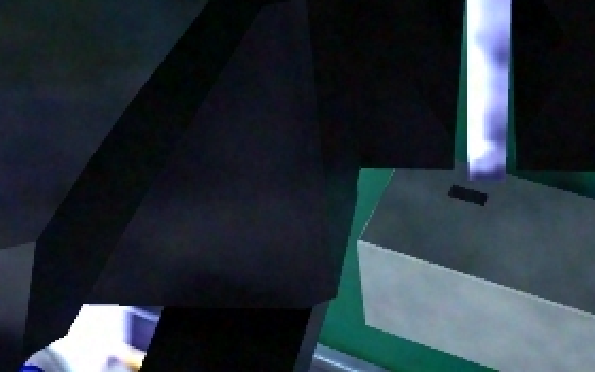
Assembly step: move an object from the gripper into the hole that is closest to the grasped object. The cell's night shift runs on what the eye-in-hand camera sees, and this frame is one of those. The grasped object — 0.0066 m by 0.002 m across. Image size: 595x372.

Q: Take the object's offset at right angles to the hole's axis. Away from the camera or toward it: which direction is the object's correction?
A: Away from the camera.
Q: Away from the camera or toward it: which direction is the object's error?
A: Toward the camera.
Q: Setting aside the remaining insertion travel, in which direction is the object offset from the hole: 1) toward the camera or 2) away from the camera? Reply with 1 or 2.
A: 1
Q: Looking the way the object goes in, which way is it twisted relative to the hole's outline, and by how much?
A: Counterclockwise, 16.1°
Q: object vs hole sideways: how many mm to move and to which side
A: 3.5 mm, left
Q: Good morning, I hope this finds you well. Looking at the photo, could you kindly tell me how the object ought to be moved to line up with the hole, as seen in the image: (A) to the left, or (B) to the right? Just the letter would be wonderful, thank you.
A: A
